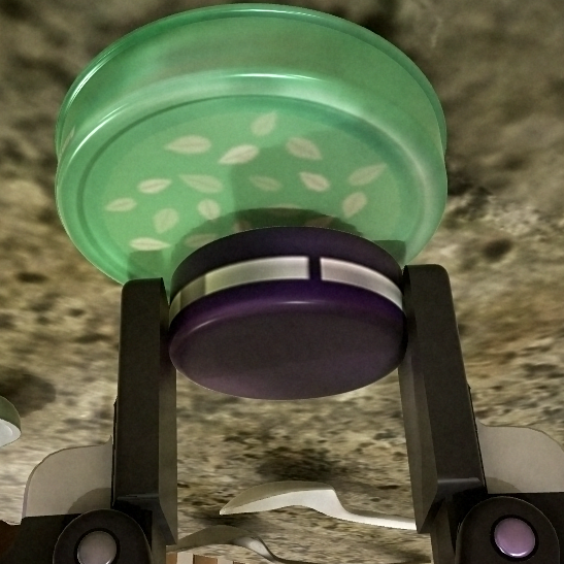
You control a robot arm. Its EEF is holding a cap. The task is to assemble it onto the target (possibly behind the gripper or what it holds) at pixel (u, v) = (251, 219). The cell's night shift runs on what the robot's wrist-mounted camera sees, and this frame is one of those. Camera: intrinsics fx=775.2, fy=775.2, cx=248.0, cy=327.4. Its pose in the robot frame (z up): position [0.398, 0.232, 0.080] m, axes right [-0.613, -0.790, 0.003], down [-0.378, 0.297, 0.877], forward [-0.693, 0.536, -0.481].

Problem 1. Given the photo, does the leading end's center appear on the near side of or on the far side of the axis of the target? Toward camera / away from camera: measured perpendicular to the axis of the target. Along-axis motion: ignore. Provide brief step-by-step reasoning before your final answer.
Leading end at [286, 287], target at [251, 219]
Gap along the axis ≈ 12.8 mm
Pushed straight on, it lands at [284, 226]
Its miss has a component of 8.3 px to the far side
Scale that way ≈ 3.37 px/mm
Offset = 8.3 / 3.37 = 2.5 mm
=> Far side
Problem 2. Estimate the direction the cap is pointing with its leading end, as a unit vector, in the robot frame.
[0.05, -0.03, -1.00]
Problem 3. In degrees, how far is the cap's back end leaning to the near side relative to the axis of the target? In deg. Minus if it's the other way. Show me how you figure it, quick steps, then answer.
If it were straight, the cap would be seen about 58° from end-on
It's seen about 61° from end-on
Its back end leans 61 - 58 = 3° to the far side, so its leading end points to the near side
=> -3
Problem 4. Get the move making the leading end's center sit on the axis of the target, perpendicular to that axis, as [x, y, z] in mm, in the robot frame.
[5.4, 3.3, 0.0]
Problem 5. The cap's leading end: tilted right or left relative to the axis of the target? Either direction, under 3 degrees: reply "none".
none
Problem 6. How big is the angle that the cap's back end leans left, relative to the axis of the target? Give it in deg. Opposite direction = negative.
0
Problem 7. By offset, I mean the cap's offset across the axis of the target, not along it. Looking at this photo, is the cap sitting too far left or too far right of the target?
It's sitting too far right.
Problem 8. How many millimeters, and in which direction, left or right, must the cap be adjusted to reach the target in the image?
5.8 mm, left
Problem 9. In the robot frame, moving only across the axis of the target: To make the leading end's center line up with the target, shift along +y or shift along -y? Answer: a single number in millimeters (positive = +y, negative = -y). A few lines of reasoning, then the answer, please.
Move right ≈ -5.8 mm, along [-0.59, -0.81, 0.00]
Move to the far side ≈ -2.5 mm, along [-0.81, 0.59, 0.00]
y: -5.8 × -0.81 + -2.5 × 0.59 = 3.2 mm
=> 3.2
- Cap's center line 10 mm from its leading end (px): [287, 340]
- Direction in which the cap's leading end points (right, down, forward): [-0.01, -0.90, 0.43]
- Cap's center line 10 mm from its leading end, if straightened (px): [287, 339]
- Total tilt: 3 degrees
